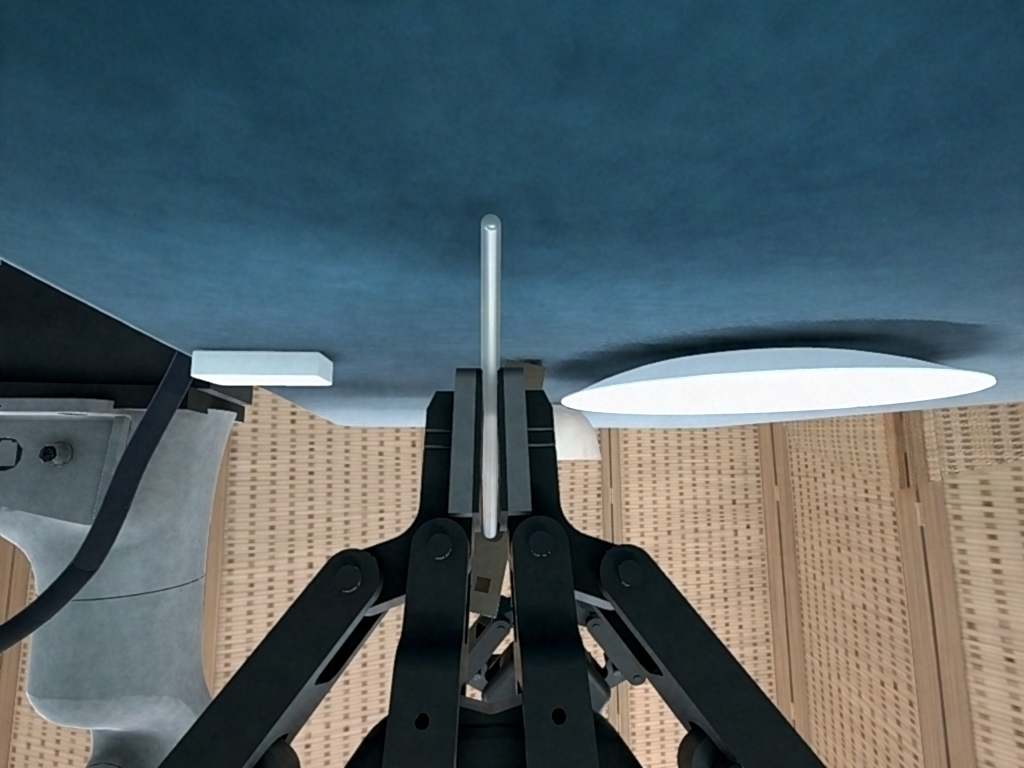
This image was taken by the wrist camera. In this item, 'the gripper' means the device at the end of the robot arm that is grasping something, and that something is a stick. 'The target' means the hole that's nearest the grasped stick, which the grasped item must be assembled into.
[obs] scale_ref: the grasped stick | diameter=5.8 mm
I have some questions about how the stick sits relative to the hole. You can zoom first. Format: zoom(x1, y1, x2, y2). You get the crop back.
zoom(440, 490, 540, 590)
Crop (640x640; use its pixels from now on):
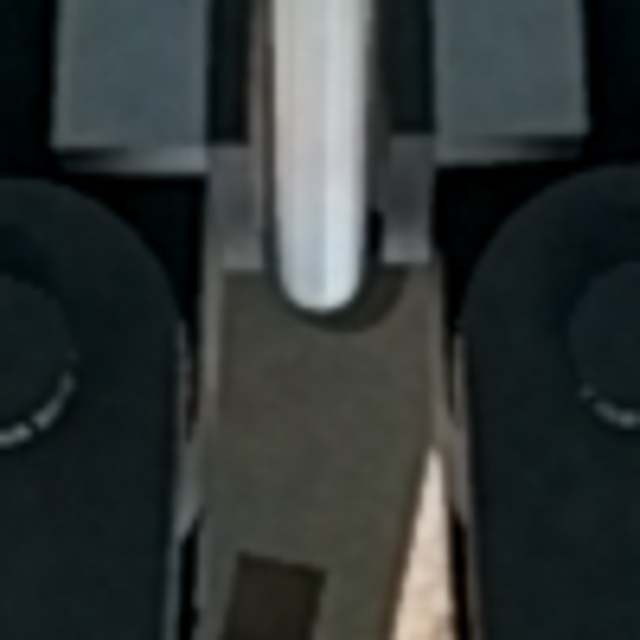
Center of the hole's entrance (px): [343, 268]
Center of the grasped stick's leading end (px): [320, 272]
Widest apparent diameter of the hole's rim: 133 px
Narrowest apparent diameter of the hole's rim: 128 px
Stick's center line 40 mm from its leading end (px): [320, 72]
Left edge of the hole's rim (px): [278, 268]
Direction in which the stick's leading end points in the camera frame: [-0.04, 0.55, 0.83]

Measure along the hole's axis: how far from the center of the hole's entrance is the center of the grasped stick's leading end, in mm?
Hard to tell from nearly end-on: probably 0 to 18 mm. A side view would settle it.
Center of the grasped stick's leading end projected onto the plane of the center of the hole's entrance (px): [321, 246]
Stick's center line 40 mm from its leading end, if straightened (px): [314, 372]

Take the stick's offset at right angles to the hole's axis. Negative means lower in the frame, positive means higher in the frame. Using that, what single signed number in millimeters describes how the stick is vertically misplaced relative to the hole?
+1.7 mm

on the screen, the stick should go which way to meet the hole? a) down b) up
a

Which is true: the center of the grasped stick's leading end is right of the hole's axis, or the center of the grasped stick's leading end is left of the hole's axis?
Left

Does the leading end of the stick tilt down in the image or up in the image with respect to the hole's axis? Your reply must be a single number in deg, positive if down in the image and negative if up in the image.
+26

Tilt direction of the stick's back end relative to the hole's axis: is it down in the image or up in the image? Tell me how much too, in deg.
Up, 26°
